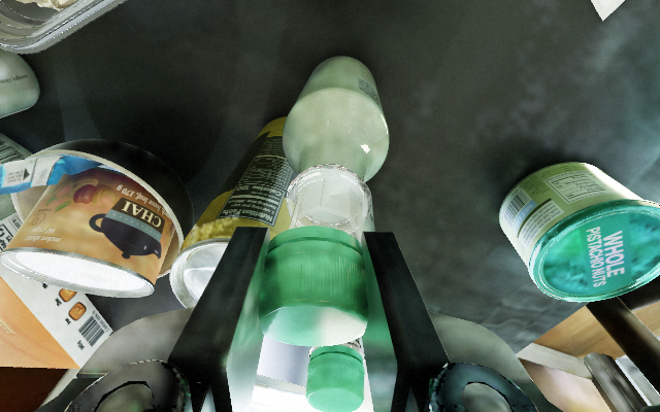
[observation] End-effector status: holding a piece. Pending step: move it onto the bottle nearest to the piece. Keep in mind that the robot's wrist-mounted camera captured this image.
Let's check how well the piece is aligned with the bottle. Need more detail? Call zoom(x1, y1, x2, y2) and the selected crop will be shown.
zoom(200, 150, 420, 370)
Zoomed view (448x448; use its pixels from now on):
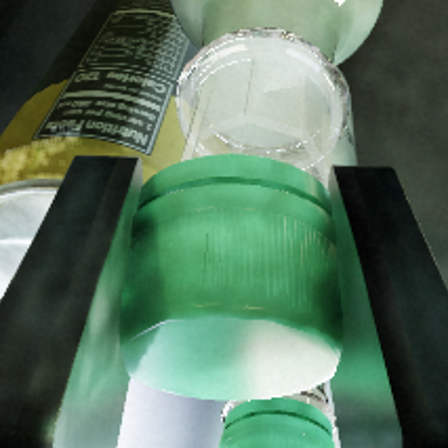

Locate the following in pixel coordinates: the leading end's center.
(235, 216)

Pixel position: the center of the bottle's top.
(253, 178)

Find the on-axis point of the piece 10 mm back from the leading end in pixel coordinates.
(232, 291)

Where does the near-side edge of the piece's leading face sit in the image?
(244, 152)

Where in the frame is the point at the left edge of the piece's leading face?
(133, 210)

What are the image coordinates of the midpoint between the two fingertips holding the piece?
(234, 229)

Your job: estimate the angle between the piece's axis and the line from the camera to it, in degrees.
57°

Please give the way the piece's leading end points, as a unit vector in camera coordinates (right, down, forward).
[0.00, -0.73, 0.68]

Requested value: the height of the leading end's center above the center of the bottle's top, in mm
7 mm

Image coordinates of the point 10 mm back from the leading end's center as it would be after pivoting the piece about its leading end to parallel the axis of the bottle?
(226, 278)

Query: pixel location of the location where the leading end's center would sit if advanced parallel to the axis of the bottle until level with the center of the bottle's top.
(240, 180)

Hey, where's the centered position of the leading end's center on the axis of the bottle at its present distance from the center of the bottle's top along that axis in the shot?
(248, 214)

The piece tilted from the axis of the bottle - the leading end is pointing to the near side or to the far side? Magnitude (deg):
near side, 13°

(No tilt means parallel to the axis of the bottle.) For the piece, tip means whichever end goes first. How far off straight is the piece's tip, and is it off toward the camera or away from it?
13°, toward the camera

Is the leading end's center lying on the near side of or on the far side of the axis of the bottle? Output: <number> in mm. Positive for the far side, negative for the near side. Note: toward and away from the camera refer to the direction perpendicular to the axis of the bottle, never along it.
1

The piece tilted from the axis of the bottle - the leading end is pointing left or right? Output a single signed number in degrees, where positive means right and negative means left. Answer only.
-5

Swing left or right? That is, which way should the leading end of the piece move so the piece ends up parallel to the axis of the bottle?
right

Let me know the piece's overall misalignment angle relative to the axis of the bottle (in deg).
14°
